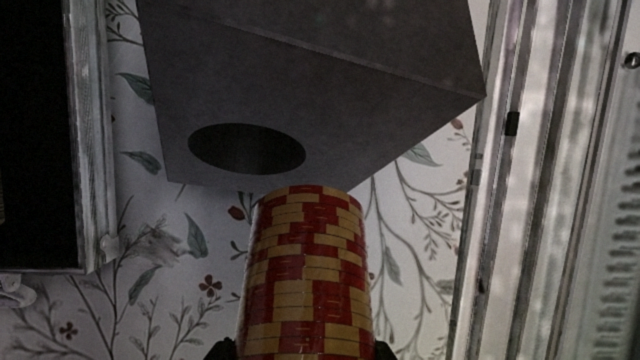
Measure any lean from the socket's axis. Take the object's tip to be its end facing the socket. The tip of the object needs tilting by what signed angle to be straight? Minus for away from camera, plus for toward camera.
+16°
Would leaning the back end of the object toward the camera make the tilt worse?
Yes
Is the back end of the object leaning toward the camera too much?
Yes
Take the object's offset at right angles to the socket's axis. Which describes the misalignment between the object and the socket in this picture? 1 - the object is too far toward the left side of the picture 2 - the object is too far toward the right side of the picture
2
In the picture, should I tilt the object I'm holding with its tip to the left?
Yes
